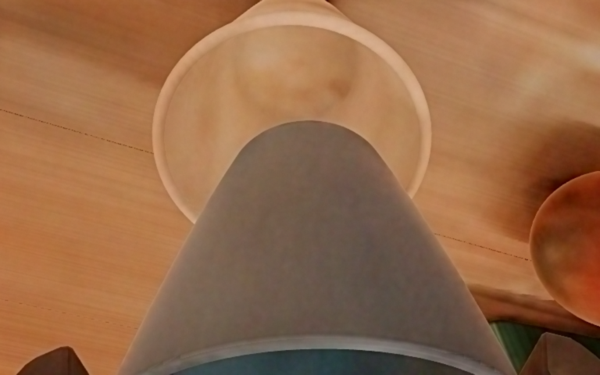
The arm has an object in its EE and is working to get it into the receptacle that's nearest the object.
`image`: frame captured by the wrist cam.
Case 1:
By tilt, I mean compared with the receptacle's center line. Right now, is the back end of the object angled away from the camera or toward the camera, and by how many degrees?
Away from the camera, 6 degrees
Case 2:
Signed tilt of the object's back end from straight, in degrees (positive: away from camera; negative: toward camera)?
+6°
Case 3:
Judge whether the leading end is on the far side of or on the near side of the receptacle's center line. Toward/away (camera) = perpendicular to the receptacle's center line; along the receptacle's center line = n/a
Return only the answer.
far side
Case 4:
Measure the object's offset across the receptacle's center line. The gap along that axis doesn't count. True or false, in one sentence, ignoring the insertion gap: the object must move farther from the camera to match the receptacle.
False, it must not move farther from the camera.
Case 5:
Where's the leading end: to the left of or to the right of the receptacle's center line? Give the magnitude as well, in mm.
right, 5.2 mm
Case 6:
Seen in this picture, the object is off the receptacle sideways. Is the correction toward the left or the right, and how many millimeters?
Toward the left, 5.2 mm
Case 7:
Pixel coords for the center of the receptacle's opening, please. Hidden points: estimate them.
(291, 158)
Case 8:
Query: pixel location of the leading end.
(307, 181)
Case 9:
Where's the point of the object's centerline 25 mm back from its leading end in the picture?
(309, 238)
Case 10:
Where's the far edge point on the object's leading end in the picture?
(306, 234)
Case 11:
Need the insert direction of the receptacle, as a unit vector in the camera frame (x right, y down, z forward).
[0.00, -0.57, 0.82]
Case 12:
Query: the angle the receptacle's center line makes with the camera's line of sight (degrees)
31°
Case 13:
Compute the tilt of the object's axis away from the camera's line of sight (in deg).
40°
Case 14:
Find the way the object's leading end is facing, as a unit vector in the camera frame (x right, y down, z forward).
[-0.01, -0.65, 0.76]
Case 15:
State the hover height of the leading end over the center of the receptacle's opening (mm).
4.6 mm
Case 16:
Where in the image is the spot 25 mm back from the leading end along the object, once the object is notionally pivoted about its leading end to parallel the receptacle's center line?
(308, 232)
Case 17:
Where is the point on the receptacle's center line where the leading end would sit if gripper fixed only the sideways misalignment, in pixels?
(291, 165)
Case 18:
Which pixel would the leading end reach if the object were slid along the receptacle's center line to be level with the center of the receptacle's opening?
(307, 174)
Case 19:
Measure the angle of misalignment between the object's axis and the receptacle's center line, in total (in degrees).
6°
